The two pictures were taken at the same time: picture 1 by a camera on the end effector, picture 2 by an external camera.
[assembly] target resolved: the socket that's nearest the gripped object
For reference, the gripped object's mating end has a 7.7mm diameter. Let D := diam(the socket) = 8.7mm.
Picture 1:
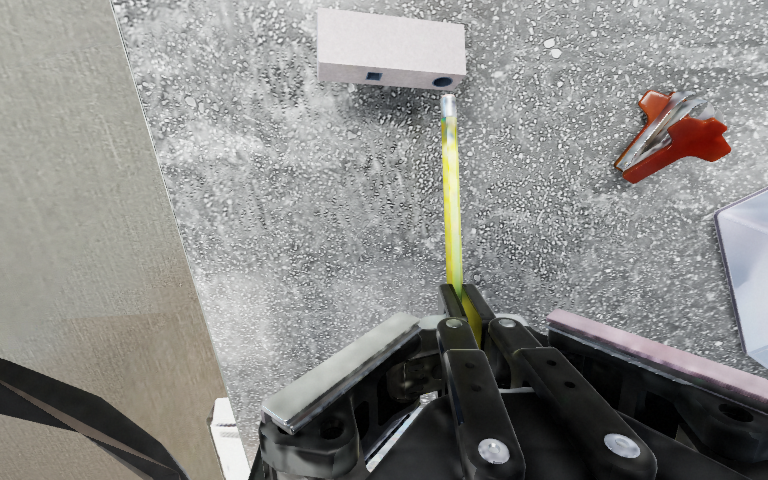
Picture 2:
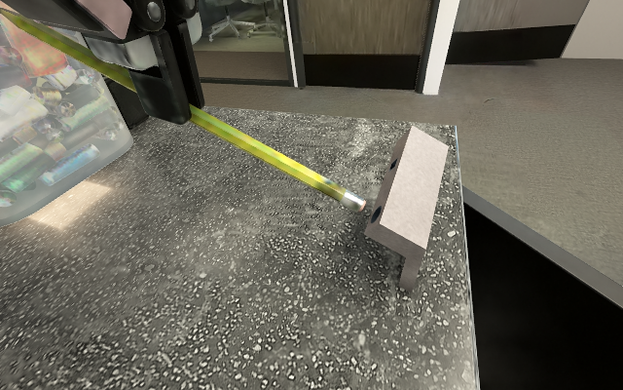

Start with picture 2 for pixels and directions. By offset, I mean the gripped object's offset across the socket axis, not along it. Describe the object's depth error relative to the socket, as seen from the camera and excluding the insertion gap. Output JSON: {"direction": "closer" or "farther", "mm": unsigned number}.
{"direction": "closer", "mm": 3}
